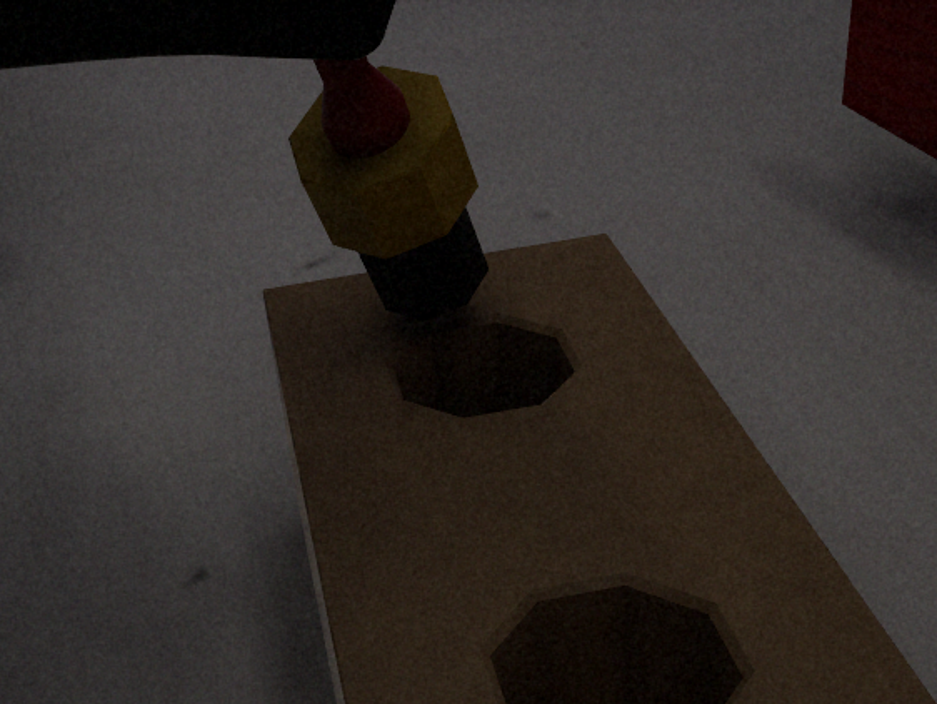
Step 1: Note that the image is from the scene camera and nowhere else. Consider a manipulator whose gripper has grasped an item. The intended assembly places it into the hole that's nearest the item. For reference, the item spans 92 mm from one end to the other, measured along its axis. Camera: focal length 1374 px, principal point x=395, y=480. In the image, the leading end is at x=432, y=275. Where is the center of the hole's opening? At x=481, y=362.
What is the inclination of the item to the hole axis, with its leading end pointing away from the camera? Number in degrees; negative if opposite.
21

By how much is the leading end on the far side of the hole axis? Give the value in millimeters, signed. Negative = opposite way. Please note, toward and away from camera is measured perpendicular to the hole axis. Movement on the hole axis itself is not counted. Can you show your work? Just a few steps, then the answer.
Leading end at x=432, y=275, hole at x=481, y=362
Gap along the axis ≈ 6.5 mm
Pushed straight in, it lands at x=435, y=314
Its miss has a component of 51.8 px away from the camera
Scale that way ≈ 3.48 px/mm
Offset = 51.8 / 3.48 = 14.9 mm
=> 14.9

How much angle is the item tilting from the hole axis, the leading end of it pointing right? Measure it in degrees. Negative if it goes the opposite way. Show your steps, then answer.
Leading end at x=432, y=275
30 mm back along its center line: x=369, y=126
If it were straight, that would be at x=414, y=73
The difference has a component of 47.7 px left
At about 7.65 px/mm, that's 47.7 / 7.65 = 6.2 mm
Its rear end leans asin(6.2 / 30) = 12° that way, so its leading end points right
=> 12

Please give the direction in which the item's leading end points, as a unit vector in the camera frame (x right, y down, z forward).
[0.29, 0.51, 0.81]
